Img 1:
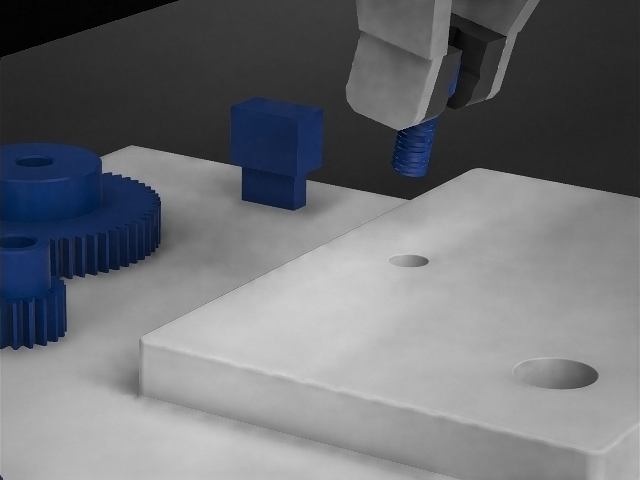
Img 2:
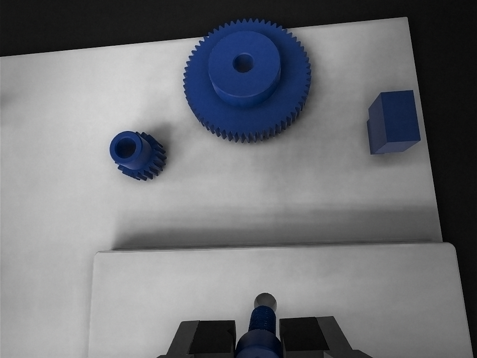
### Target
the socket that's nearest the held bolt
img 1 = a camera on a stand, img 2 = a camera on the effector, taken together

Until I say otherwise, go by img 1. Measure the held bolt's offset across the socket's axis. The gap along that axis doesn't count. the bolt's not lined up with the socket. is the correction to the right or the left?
to the right

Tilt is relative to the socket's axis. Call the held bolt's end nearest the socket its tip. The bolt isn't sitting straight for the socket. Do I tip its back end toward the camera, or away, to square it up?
Away

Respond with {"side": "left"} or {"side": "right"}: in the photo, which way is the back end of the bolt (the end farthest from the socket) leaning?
{"side": "right"}

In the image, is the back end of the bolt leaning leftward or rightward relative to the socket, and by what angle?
Rightward, 9°
